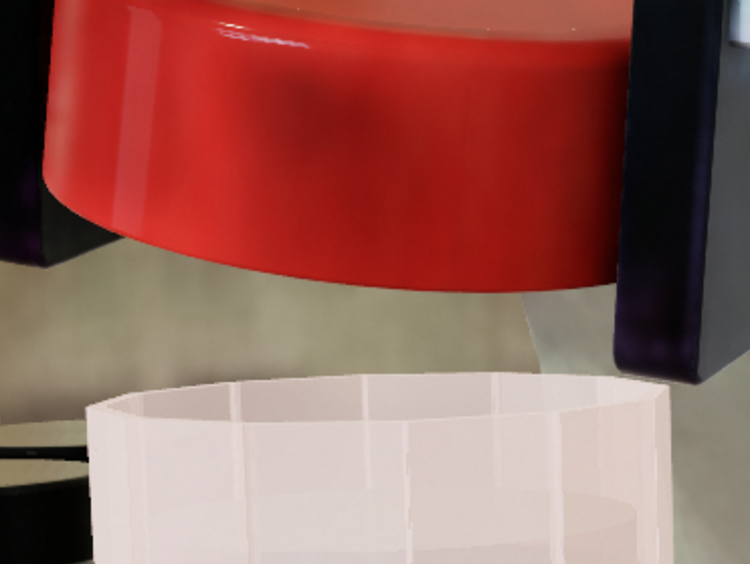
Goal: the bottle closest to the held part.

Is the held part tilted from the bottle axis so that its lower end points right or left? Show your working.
Lower end at (378, 201)
10 mm back along its center line: (388, 83)
If it were straight, that would be at (373, 80)
The difference has a component of 14.5 px right
At about 12.17 px/mm, that's 14.5 / 12.17 = 1.2 mm
Its back end leans asin(1.2 / 10) = 7° that way, so its lower end points left
So: Left
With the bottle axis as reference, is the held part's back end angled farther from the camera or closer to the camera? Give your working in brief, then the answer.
If it were straight, the held part would be seen about 89° from end-on
It's seen about 76° from end-on
Its back end leans 89 - 76 = 13° closer to the camera, so its lower end points farther from the camera
So: Closer
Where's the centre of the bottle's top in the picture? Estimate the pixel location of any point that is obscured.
(382, 396)
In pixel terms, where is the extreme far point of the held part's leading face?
(383, 127)
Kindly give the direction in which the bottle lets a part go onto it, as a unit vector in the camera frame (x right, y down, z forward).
[0.02, 0.99, 0.15]
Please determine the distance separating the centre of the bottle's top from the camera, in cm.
26.2 cm
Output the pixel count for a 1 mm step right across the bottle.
12.0
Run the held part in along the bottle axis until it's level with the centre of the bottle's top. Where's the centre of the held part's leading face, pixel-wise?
(385, 394)
